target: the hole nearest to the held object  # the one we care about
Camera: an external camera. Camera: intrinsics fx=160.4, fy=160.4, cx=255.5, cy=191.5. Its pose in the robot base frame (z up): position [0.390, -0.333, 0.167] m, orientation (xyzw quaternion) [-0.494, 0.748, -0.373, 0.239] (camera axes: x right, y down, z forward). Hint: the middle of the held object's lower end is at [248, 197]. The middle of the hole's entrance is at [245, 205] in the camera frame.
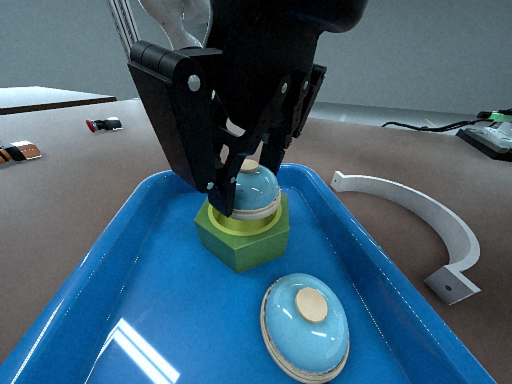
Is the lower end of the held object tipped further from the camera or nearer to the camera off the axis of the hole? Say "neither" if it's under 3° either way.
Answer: neither

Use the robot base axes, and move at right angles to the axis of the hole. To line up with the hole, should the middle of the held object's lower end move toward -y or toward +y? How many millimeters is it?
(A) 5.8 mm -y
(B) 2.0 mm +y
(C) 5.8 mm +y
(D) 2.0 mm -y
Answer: B

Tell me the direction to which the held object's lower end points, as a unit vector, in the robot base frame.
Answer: [0.00, 0.00, -1.00]

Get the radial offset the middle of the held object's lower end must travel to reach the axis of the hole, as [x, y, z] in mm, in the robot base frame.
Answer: [4.0, 2.0, 0.0]

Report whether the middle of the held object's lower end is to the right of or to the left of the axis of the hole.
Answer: right

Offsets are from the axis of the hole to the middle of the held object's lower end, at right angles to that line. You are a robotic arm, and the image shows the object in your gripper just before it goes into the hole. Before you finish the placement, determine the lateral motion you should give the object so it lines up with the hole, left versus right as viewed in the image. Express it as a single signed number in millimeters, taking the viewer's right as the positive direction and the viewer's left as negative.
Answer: -3.3 mm

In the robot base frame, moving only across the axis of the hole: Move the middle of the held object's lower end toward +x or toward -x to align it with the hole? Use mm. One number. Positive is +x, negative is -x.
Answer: 4.0

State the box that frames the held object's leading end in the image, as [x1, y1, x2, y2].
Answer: [215, 180, 280, 221]

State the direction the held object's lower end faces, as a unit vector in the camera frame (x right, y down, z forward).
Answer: [-0.02, 0.79, 0.61]

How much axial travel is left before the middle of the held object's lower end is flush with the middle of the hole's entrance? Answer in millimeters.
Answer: 14.1 mm

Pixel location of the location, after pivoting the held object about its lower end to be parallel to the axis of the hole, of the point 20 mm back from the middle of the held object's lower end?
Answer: [247, 181]

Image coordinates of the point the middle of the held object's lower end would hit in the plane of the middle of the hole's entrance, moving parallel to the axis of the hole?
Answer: [248, 207]

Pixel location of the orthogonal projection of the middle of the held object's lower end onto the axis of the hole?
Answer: [244, 195]
